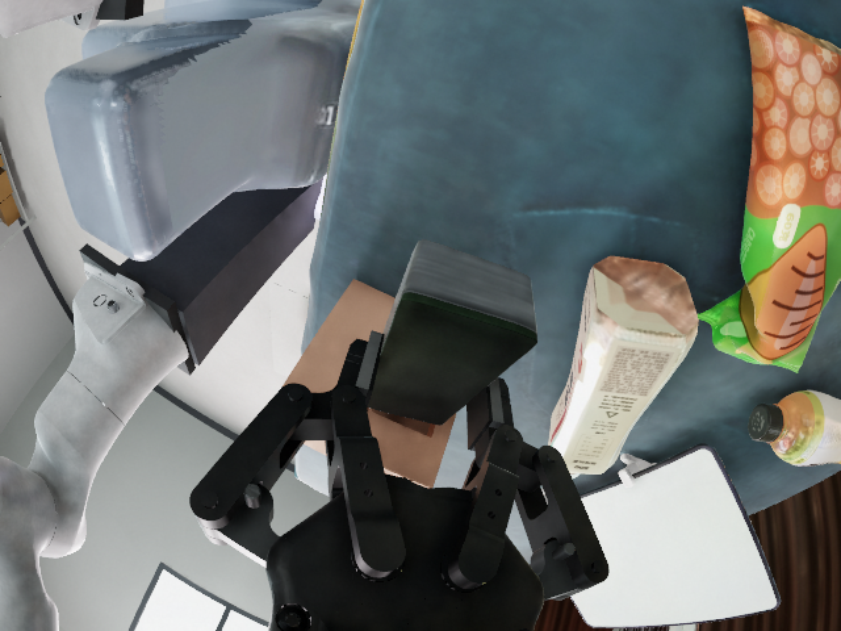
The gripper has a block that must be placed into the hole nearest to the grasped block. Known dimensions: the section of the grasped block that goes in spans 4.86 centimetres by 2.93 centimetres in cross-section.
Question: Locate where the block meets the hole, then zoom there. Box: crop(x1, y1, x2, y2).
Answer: crop(210, 180, 540, 510)
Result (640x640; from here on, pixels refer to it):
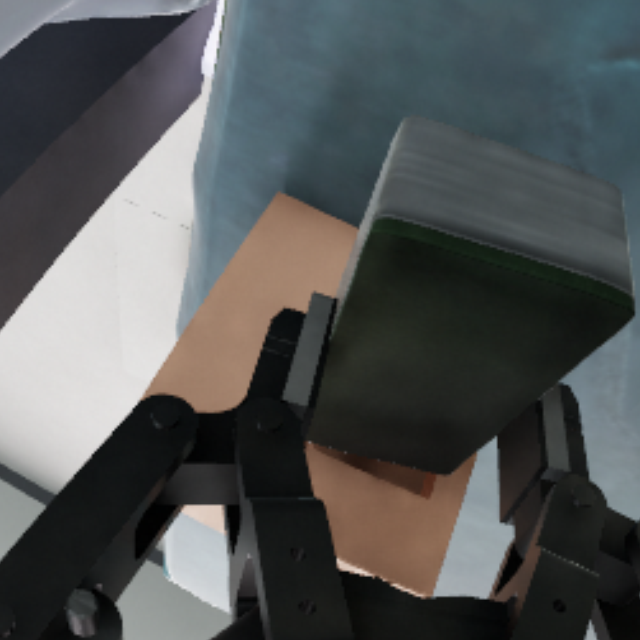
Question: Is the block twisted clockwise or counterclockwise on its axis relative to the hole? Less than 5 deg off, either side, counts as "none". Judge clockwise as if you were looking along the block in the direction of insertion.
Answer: Counterclockwise
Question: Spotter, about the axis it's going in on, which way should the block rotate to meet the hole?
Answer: Clockwise
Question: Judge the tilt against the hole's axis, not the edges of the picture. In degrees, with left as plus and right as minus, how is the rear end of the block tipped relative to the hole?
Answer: +4°
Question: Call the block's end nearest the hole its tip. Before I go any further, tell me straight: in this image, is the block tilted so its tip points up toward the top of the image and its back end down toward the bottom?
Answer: Yes
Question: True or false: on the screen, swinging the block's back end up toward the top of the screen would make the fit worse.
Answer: False
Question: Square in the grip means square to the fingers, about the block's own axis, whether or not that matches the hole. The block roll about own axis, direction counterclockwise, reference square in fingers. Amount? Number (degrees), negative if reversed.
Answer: -1
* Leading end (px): [380, 416]
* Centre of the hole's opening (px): [370, 426]
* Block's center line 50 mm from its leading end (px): [425, 349]
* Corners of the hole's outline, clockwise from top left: [316, 354], [455, 420], [428, 501], [278, 431]
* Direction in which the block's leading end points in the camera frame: [-0.26, 0.51, 0.82]
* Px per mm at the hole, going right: 3.1
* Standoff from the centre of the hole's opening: 7.6 mm
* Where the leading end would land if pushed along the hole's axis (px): [373, 426]
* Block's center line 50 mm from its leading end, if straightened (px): [438, 331]
